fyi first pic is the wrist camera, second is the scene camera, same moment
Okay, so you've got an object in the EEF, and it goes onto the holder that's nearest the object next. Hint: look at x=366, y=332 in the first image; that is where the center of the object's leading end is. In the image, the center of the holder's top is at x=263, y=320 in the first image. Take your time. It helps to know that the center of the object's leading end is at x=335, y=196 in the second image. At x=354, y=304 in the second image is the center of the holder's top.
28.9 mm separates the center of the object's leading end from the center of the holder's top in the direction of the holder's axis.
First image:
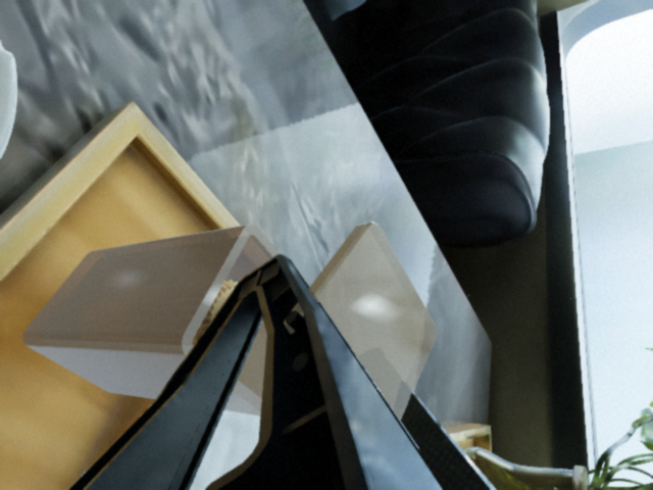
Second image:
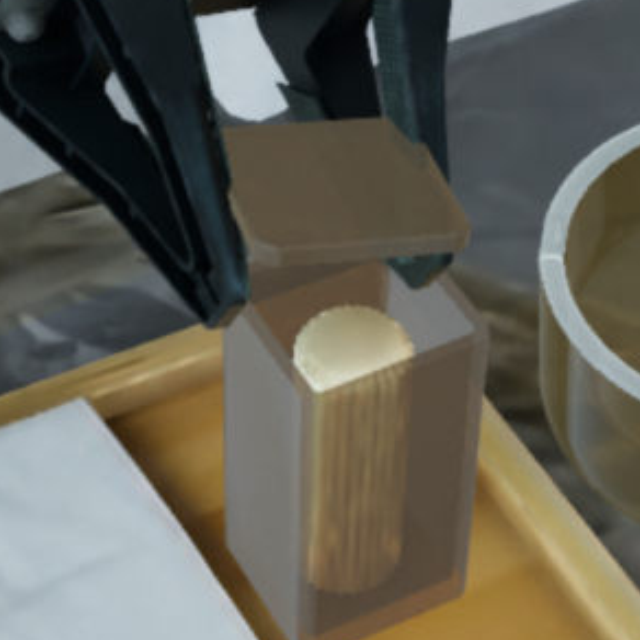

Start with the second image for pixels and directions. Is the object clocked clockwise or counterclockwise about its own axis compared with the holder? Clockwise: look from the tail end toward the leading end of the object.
Clockwise
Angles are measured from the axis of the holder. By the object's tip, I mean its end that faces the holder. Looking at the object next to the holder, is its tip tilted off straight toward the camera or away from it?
Its tip is tilted off toward the camera.
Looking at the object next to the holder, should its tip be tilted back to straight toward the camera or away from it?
Its tip should be tilted back away from the camera.
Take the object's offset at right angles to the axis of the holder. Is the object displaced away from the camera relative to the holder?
No
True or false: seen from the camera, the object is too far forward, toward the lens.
True
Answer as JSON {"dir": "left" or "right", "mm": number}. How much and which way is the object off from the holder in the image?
{"dir": "left", "mm": 4.0}
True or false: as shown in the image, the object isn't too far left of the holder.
False
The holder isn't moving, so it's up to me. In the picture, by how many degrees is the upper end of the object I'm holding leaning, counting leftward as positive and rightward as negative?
-5.1°
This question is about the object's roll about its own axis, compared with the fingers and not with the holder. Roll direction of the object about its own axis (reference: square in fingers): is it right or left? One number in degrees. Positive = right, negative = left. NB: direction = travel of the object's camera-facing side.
-12.0
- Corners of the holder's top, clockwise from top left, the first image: x=249, y=215, x=321, y=302, x=276, y=424, x=174, y=349
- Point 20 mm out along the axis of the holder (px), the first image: x=326, y=320
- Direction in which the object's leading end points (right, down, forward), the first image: [-0.73, 0.13, 0.67]
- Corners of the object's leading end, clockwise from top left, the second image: x=201, y=144, x=406, y=130, x=475, y=251, x=257, y=269
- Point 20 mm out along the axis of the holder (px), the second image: x=356, y=226
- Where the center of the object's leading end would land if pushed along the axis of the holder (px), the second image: x=332, y=311
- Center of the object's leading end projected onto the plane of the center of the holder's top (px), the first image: x=271, y=330
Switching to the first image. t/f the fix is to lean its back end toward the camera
false
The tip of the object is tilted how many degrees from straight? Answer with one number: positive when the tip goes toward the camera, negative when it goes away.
-10.0°
